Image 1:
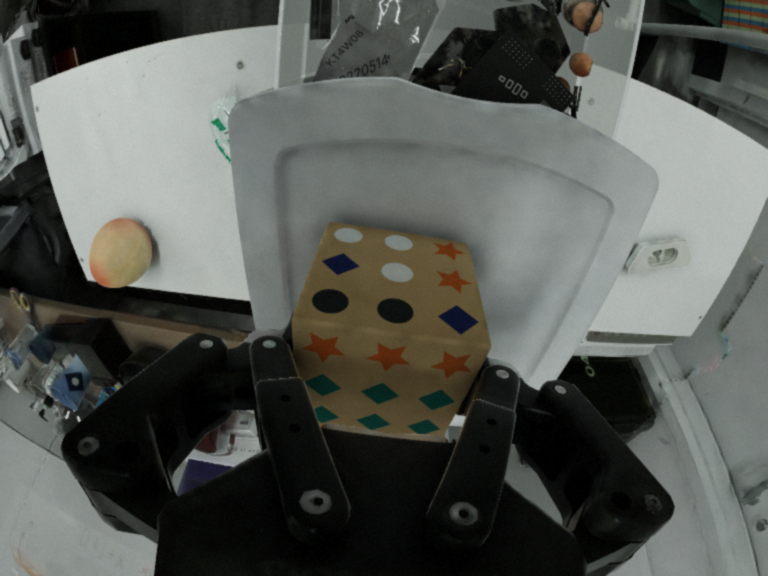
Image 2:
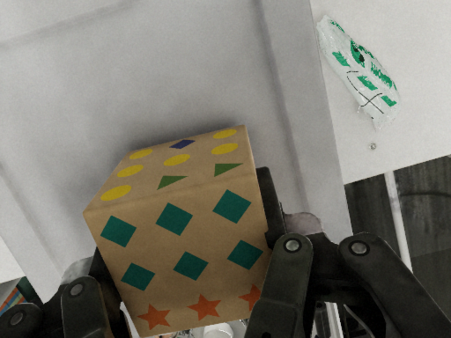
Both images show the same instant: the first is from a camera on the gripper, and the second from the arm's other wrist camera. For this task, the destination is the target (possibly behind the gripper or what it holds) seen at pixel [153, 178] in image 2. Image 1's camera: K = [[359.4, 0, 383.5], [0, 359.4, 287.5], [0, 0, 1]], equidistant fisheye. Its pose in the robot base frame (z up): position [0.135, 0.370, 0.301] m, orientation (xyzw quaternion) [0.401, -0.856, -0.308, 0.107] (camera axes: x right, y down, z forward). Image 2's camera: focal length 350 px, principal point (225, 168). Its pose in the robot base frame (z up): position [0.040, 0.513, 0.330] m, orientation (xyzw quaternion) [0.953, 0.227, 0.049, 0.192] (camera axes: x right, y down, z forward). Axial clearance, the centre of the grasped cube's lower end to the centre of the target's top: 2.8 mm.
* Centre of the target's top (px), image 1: (430, 307)
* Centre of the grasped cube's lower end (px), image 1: (388, 286)
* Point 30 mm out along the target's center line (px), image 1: (432, 354)
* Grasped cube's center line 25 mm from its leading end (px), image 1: (385, 325)
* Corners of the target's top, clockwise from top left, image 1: (277, 128), (621, 184), (510, 406), (296, 386)
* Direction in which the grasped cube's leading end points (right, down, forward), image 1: [0.06, -0.62, 0.78]
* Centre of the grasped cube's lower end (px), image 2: (201, 191)
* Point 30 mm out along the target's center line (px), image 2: (140, 208)
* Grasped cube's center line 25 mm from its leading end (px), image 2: (197, 217)
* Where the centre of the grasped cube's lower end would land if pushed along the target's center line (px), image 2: (201, 188)
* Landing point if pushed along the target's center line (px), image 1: (389, 282)
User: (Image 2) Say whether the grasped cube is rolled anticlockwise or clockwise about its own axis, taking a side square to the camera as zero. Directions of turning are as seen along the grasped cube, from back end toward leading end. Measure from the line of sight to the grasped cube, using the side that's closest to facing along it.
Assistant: Anticlockwise
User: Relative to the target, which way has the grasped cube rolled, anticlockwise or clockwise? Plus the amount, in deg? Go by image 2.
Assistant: Clockwise, 2°
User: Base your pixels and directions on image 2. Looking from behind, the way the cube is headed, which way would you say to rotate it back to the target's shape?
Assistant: Counterclockwise.
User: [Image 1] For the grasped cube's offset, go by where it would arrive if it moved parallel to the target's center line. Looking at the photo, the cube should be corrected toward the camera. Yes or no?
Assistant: No
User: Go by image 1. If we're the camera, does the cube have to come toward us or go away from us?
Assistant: away from us
